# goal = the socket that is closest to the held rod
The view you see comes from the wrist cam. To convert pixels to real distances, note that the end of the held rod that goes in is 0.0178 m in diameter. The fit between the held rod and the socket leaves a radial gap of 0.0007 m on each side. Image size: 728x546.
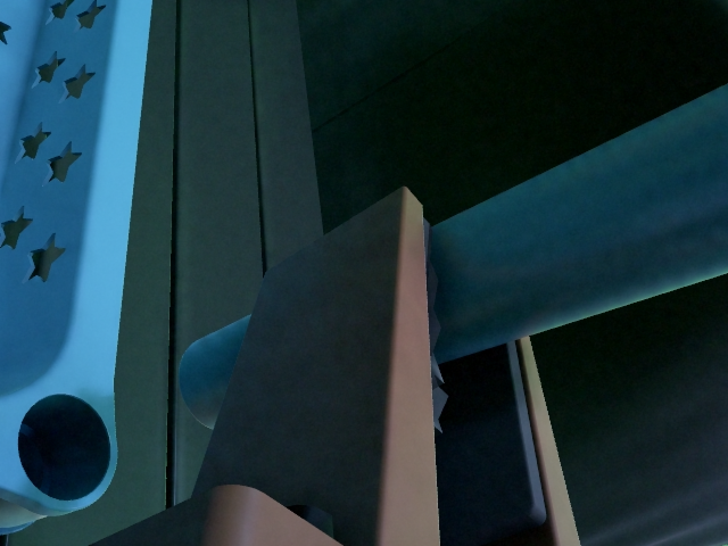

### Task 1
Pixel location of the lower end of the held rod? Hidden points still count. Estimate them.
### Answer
(213, 385)
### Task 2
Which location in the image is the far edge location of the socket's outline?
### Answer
(107, 429)
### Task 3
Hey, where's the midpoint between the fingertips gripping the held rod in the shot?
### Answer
(398, 303)
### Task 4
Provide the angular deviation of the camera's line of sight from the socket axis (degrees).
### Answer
39.6 deg
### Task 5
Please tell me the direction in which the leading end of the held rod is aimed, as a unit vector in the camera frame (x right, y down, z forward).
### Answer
[-0.78, 0.35, 0.52]
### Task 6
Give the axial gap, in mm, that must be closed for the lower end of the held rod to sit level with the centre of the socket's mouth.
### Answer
25.7 mm
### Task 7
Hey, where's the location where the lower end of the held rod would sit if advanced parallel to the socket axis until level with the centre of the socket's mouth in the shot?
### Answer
(117, 423)
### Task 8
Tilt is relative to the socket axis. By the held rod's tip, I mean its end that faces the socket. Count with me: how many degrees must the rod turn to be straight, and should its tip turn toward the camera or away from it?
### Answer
6.9 degrees, toward the camera.
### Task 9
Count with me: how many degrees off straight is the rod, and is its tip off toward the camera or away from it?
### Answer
6.9 degrees, away from the camera.
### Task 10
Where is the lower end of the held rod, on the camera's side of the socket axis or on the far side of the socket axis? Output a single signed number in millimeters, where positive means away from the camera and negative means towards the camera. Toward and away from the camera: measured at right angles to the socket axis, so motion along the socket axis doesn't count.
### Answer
12.7
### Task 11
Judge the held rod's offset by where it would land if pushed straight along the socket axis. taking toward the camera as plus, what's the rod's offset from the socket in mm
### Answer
-12.7 mm
